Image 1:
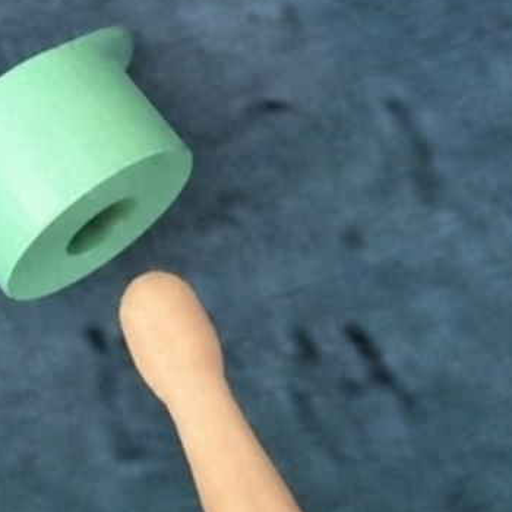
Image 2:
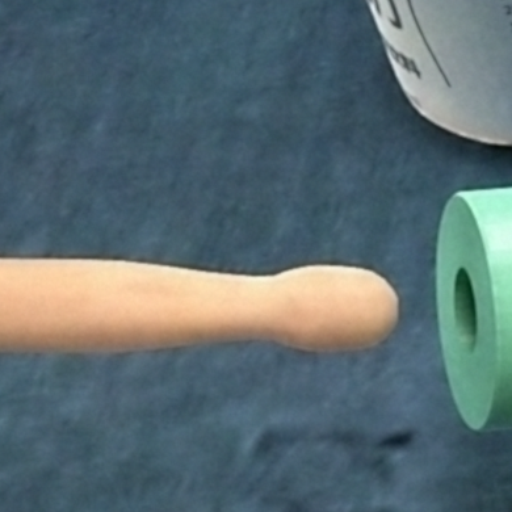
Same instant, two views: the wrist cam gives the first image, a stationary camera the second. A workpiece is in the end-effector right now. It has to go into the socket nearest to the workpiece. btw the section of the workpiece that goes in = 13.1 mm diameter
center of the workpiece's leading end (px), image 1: (142, 275)
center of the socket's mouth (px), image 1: (102, 226)
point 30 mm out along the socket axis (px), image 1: (217, 376)
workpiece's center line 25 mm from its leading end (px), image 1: (211, 426)
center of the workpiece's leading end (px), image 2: (397, 309)
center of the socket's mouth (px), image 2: (465, 312)
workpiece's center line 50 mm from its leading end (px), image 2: (75, 305)
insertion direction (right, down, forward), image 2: [0.99, -0.08, 0.14]
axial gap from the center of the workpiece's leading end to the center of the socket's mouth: 11.2 mm
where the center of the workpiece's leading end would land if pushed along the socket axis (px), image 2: (468, 303)
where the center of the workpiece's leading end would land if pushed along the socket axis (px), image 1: (100, 221)
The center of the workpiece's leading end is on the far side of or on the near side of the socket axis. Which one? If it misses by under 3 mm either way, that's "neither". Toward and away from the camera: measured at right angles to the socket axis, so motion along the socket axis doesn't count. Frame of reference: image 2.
neither
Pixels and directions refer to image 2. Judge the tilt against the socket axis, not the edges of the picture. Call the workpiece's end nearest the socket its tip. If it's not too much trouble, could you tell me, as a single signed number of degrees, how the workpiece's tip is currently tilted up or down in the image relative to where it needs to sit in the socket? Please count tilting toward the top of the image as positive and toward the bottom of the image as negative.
-6°
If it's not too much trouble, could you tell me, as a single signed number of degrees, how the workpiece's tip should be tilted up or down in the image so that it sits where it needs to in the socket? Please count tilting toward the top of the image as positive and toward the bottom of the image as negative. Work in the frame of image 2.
+6°
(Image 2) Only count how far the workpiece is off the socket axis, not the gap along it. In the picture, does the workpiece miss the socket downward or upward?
It misses upward in the picture.
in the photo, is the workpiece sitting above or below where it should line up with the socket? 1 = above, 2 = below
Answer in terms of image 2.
1
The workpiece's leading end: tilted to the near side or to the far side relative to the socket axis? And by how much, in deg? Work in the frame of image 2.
near side, 15 degrees
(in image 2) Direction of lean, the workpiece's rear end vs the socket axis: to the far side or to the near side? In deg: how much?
far side, 15 degrees
